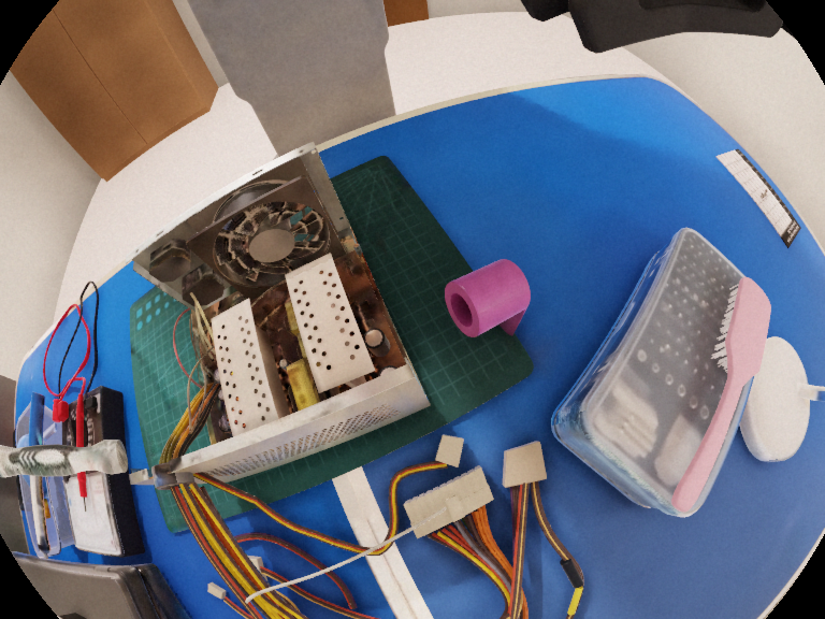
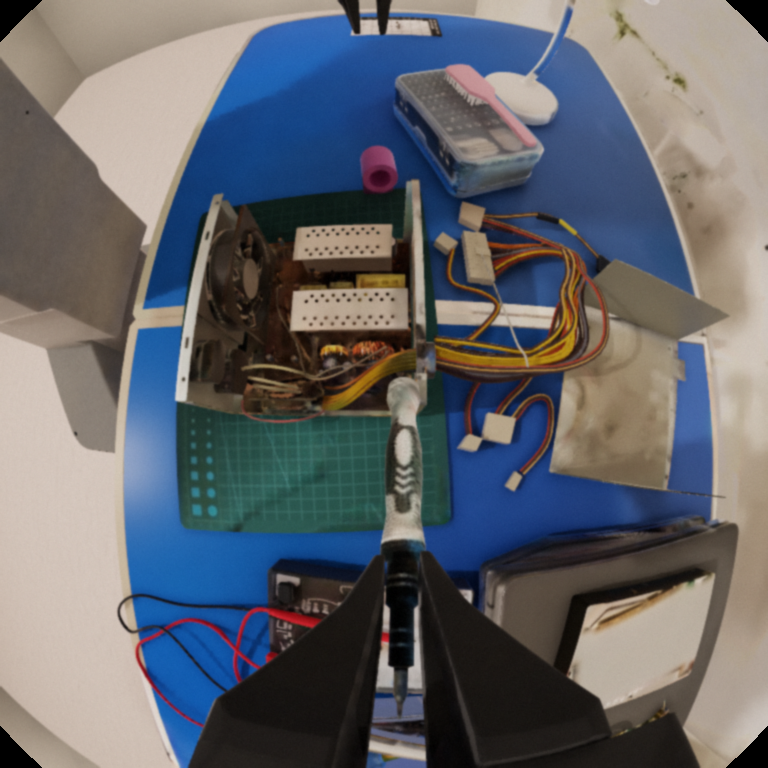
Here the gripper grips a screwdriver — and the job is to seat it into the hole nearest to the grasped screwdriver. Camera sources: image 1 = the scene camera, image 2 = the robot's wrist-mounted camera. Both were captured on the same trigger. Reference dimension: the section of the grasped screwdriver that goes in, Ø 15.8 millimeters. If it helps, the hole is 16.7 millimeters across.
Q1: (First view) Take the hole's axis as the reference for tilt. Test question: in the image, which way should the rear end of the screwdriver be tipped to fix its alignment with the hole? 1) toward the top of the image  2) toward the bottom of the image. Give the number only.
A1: 2
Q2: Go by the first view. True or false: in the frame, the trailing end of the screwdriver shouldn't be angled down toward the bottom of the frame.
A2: False
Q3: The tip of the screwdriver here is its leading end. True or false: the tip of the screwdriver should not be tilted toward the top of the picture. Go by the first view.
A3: False
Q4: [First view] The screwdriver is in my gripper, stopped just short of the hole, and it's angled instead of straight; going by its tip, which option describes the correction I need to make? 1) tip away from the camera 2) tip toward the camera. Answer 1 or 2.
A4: 2
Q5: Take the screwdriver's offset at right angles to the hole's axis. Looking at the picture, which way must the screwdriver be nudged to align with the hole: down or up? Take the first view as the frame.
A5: Down
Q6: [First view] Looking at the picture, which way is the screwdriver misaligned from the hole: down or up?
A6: Up
